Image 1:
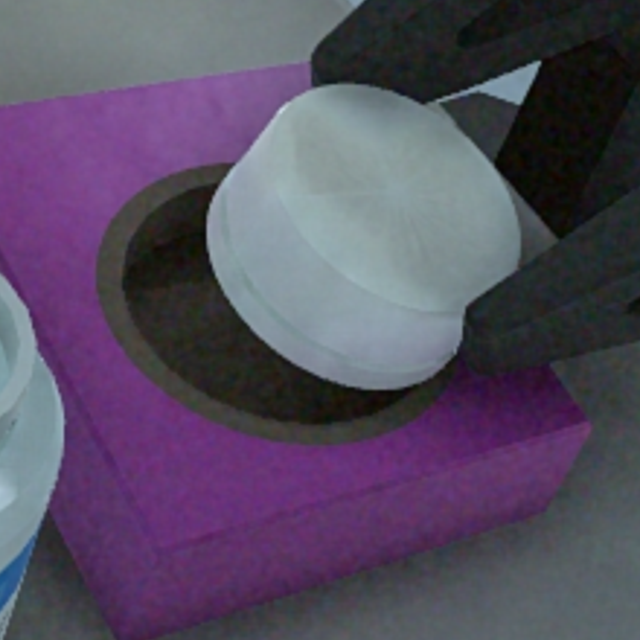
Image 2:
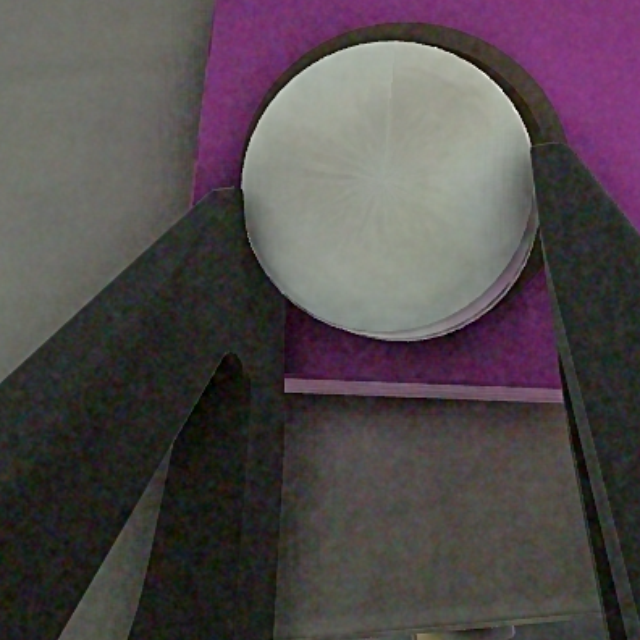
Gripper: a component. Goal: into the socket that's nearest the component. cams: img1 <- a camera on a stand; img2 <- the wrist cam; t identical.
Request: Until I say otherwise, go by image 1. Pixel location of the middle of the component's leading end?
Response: (339, 267)
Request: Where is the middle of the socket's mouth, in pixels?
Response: (284, 296)
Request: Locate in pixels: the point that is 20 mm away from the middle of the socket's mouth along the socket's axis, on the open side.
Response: (344, 148)
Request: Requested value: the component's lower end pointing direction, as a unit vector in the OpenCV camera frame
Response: [-0.55, 0.62, 0.56]
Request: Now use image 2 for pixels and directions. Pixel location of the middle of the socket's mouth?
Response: (405, 167)
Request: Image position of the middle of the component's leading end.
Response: (402, 204)
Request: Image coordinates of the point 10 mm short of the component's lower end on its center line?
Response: (386, 185)
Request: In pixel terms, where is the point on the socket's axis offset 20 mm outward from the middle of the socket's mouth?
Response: (408, 85)
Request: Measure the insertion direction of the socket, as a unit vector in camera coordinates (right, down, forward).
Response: [0.02, 0.33, 0.94]
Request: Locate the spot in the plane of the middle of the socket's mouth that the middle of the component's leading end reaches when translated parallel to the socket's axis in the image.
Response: (402, 212)
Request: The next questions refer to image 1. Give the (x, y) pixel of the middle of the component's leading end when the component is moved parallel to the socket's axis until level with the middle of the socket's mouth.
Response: (330, 287)
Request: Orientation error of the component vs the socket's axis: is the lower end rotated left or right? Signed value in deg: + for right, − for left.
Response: -11.9
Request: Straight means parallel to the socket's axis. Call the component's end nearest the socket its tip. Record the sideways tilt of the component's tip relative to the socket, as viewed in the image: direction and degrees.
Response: Left, 11.9°
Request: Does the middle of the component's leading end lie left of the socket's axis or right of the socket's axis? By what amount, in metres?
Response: 0.0038 m right
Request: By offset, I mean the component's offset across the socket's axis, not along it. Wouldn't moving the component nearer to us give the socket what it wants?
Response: Yes
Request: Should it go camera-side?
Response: Yes.
